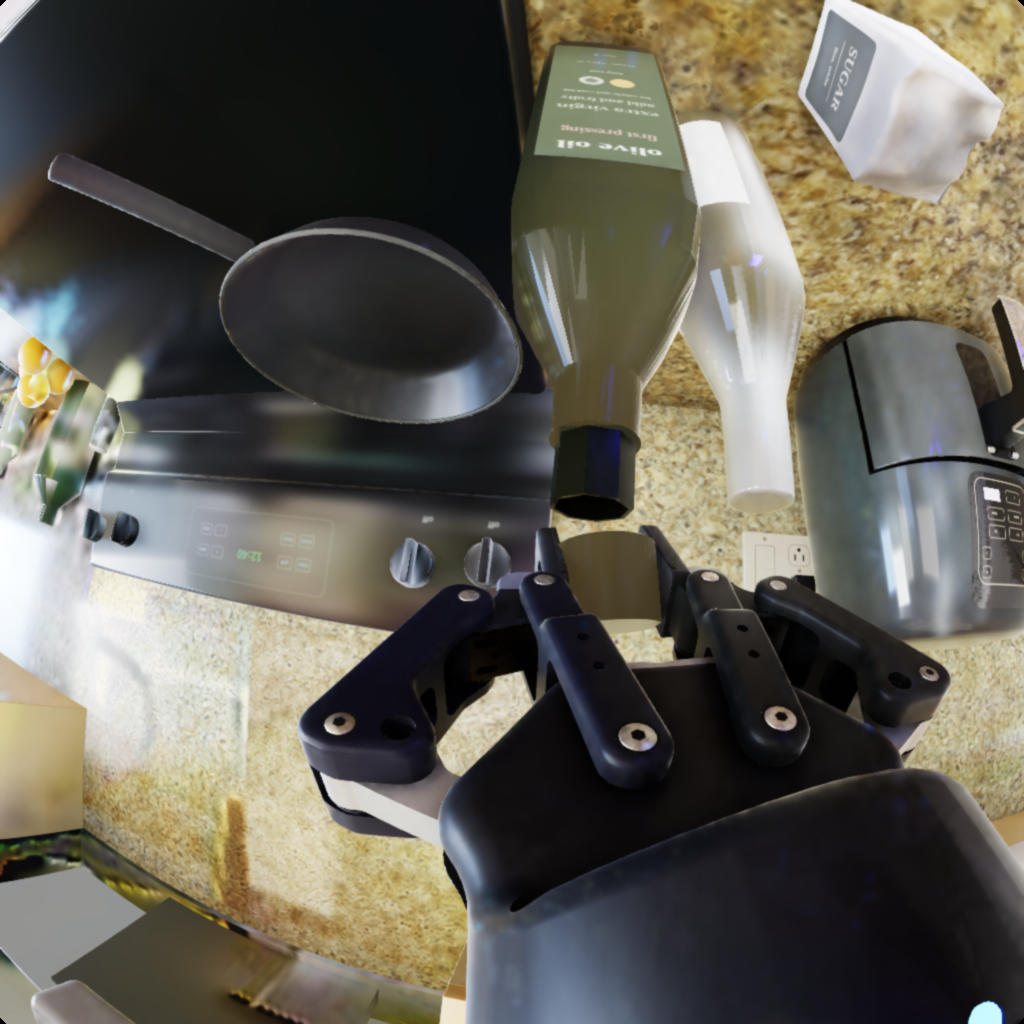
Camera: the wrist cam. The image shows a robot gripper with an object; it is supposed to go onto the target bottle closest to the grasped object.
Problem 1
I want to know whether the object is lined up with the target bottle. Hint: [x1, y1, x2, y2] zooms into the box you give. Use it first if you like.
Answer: [510, 430, 720, 640]
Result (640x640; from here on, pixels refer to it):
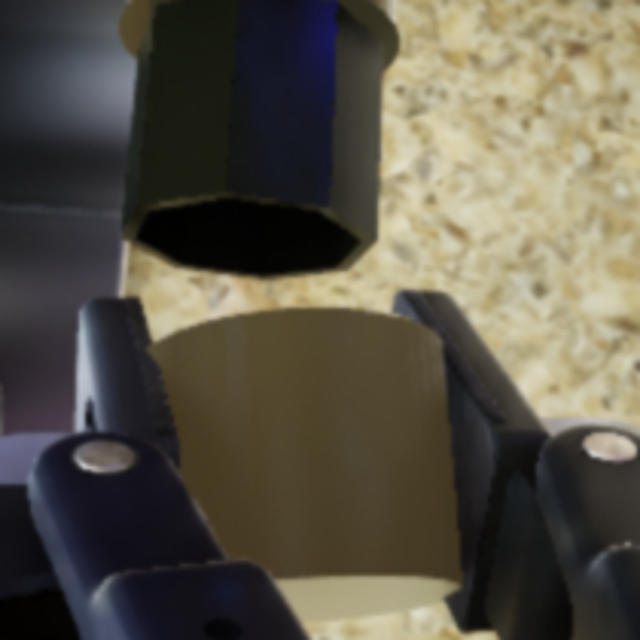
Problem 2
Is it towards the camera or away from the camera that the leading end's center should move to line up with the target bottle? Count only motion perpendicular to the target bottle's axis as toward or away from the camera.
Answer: towards
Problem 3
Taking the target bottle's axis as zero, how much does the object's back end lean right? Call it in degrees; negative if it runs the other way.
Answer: 8
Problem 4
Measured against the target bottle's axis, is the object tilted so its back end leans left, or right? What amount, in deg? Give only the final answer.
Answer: right, 8°
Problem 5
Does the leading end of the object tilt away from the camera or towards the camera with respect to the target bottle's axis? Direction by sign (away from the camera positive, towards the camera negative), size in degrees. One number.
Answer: 3
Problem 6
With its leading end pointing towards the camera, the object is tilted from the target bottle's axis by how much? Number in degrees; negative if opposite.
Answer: -3
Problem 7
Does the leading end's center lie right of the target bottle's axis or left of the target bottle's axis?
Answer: right
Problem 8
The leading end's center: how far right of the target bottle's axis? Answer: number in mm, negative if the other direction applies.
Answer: 5
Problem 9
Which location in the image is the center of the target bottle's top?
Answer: (246, 239)
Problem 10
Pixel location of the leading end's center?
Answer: (288, 356)
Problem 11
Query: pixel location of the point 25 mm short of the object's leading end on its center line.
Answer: (302, 598)
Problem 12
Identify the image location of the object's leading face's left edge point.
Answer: (133, 364)
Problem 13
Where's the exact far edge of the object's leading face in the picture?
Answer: (283, 399)
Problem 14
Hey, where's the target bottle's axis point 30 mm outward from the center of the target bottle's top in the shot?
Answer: (222, 532)
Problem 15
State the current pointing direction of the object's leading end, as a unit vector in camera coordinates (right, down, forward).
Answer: [-0.01, -0.93, 0.37]
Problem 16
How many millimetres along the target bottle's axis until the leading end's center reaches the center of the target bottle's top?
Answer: 11 mm
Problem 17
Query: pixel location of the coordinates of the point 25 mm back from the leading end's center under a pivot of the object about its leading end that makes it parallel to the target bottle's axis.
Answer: (268, 599)
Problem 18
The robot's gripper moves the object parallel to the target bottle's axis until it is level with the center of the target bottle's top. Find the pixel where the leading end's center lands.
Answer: (294, 258)
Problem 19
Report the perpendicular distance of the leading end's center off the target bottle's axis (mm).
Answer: 7 mm
